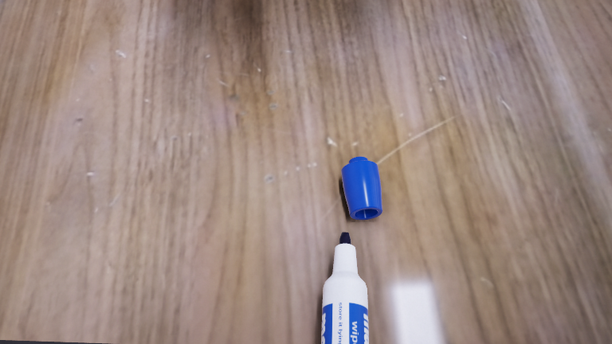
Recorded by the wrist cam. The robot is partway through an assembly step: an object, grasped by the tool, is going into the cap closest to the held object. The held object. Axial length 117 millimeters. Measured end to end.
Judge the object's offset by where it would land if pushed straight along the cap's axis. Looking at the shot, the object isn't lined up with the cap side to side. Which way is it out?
Left
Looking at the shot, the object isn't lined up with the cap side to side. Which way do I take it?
Right
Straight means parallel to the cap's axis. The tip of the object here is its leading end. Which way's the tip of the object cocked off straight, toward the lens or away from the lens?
Away
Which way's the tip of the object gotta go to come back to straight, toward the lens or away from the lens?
Toward
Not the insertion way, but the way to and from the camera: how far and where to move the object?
7 mm farther from the camera
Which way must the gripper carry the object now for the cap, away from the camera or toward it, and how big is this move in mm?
Away from the camera, 7 mm.
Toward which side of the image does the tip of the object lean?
Right
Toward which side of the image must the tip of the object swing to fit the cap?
Left
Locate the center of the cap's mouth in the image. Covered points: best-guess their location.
[366, 213]
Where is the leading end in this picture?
[344, 230]
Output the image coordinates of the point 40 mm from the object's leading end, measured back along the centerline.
[343, 320]
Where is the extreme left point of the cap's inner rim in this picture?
[354, 215]
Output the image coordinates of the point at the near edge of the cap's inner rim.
[365, 209]
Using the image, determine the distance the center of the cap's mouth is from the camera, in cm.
22.0 cm
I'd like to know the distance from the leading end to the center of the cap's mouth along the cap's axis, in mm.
9 mm
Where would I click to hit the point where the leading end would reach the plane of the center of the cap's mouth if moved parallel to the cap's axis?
[341, 211]
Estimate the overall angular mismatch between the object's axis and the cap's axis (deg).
10.8°
